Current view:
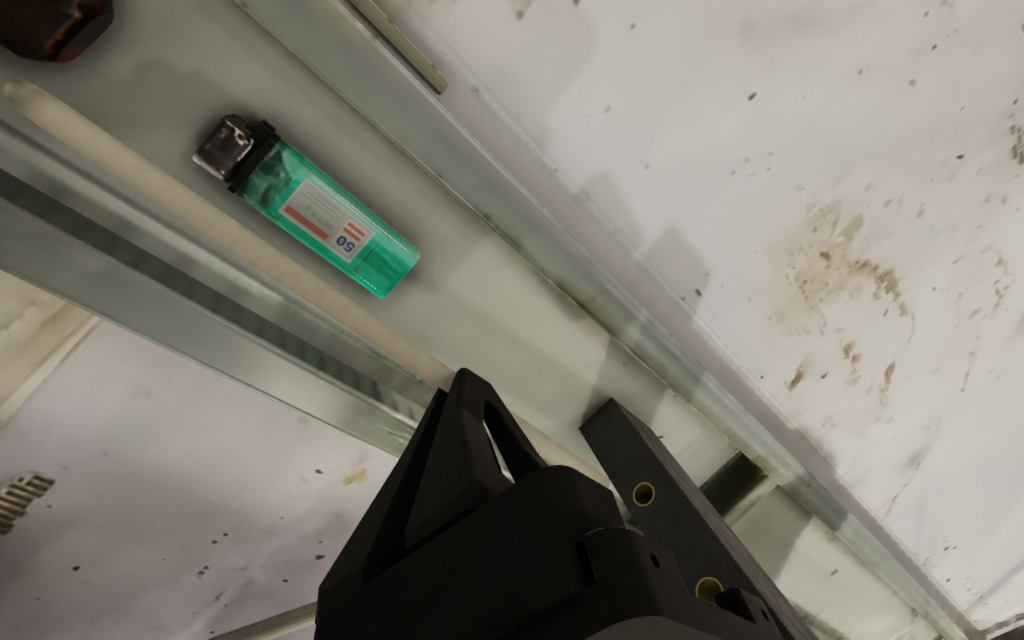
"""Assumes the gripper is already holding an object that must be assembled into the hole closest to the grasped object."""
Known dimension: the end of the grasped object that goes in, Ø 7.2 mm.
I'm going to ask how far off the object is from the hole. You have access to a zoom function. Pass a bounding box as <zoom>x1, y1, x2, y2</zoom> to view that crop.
<zoom>570, 460, 680, 570</zoom>
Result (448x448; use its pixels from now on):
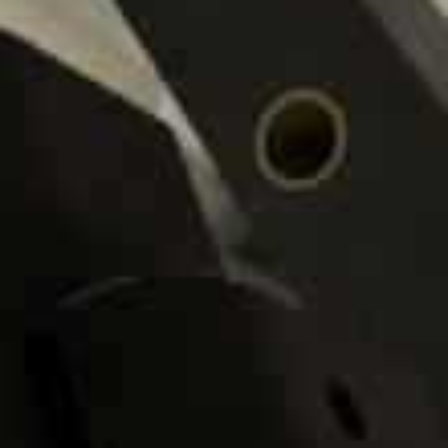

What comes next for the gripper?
Move the object 6 mm toward the top of the picture and 4 mm further from the camera. Then push it straight in.

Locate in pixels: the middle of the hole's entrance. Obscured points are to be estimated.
x=299, y=138

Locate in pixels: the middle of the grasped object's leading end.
x=137, y=100

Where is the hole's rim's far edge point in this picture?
x=269, y=119

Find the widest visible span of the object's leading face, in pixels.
69

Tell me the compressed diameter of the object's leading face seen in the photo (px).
54

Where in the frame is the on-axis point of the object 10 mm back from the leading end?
x=81, y=62

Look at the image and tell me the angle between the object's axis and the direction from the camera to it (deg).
41

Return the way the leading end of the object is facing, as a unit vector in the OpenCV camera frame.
[0.67, 0.55, 0.50]

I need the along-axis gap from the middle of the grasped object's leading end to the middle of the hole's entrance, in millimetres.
31

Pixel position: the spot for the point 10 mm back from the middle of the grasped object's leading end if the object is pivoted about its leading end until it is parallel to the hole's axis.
x=81, y=65

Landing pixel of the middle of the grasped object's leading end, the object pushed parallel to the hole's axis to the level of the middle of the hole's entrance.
x=296, y=200

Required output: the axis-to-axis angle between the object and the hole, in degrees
2
